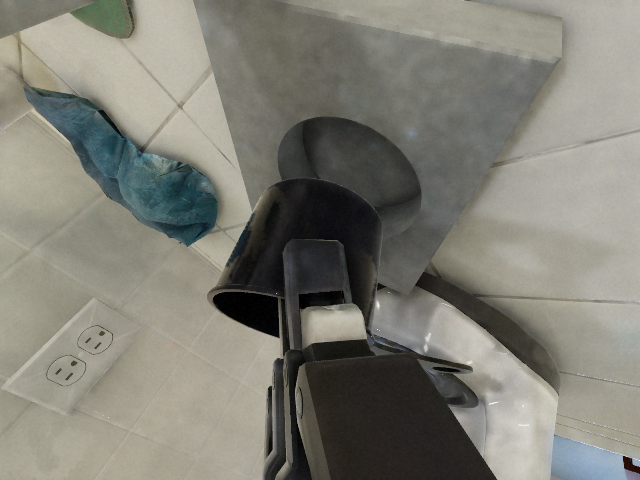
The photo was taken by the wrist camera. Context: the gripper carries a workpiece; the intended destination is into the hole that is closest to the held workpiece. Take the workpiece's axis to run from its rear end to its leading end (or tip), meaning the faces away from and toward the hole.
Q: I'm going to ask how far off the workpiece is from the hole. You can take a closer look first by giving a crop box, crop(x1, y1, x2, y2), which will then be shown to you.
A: crop(230, 50, 510, 330)
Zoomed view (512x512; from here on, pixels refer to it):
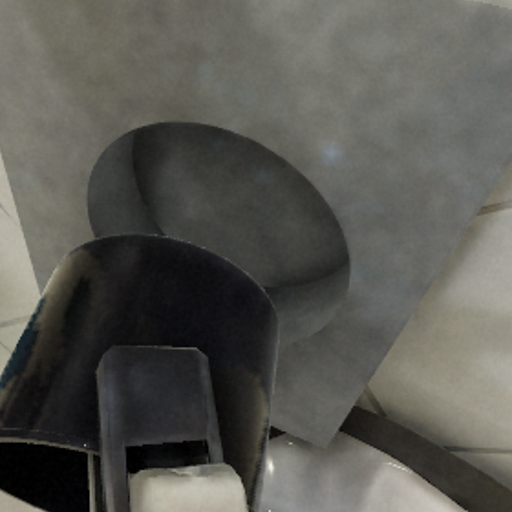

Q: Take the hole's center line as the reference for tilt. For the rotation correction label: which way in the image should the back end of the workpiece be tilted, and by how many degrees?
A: Left, 12.6°

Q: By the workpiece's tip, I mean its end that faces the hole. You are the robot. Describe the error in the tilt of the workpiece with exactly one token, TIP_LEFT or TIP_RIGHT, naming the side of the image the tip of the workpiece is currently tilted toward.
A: TIP_LEFT

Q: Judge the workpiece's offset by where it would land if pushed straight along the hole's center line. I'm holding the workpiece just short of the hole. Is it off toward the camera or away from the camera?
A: It's off away from the camera.
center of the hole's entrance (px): (207, 253)
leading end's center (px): (165, 309)
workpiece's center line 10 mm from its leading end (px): (157, 336)
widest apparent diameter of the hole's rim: 284 px
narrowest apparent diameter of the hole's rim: 197 px
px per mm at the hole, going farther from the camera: 2.4
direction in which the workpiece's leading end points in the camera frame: [0.24, -0.83, 0.50]
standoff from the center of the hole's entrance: 8.8 mm
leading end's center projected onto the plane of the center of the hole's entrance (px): (177, 290)
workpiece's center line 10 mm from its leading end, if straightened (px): (151, 333)
